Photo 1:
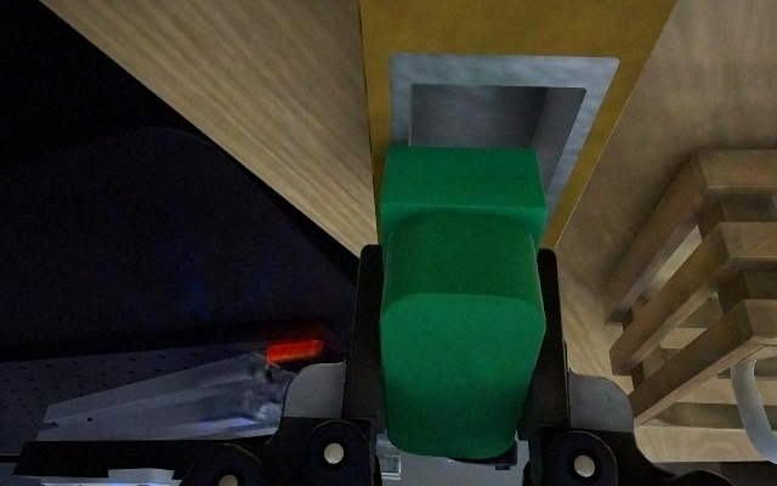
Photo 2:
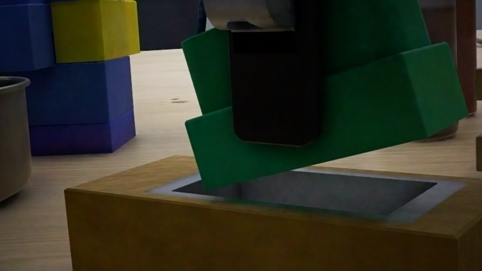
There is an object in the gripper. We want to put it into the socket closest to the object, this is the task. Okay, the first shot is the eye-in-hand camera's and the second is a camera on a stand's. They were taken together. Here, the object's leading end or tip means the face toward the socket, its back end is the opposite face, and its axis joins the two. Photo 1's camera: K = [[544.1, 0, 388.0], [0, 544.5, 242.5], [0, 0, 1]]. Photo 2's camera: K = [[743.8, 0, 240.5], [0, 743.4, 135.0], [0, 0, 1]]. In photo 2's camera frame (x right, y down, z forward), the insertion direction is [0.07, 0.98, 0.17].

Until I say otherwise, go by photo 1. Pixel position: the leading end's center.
[453, 252]
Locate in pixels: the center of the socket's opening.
[477, 187]
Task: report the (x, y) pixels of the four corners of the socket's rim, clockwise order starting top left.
[409, 83], [588, 87], [522, 254], [407, 250]
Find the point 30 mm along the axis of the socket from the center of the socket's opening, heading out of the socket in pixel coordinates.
[480, 303]
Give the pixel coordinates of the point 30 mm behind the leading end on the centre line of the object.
[454, 354]
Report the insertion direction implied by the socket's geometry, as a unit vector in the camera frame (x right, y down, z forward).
[0.06, -0.87, 0.49]
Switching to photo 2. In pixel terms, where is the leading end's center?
[332, 153]
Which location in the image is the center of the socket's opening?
[300, 187]
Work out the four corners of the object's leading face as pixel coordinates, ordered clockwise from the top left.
[203, 191], [265, 165], [470, 114], [426, 138]
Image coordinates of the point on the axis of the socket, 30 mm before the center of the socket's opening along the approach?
[295, 77]
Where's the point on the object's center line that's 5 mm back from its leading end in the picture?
[327, 135]
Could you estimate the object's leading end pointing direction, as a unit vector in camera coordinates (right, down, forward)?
[0.29, 0.96, 0.02]
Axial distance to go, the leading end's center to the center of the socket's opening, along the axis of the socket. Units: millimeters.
10.9 mm
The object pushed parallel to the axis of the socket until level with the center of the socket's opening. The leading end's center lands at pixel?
[334, 195]
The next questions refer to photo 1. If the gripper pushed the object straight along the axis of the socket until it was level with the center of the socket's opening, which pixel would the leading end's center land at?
[453, 215]
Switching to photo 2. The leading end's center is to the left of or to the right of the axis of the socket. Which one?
right
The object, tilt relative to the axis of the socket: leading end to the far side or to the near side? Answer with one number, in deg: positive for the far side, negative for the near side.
-7
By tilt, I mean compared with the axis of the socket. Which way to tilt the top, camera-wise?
Toward the camera.
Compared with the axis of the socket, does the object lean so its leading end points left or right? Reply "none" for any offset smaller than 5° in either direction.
right
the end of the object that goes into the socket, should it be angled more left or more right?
left
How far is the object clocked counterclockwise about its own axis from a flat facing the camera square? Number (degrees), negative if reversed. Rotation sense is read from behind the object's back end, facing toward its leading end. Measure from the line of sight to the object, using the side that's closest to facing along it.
-29
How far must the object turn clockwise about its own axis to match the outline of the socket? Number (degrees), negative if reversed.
1
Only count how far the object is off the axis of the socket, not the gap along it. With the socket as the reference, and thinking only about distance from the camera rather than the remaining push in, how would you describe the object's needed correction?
Further from the camera
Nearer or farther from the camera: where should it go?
farther
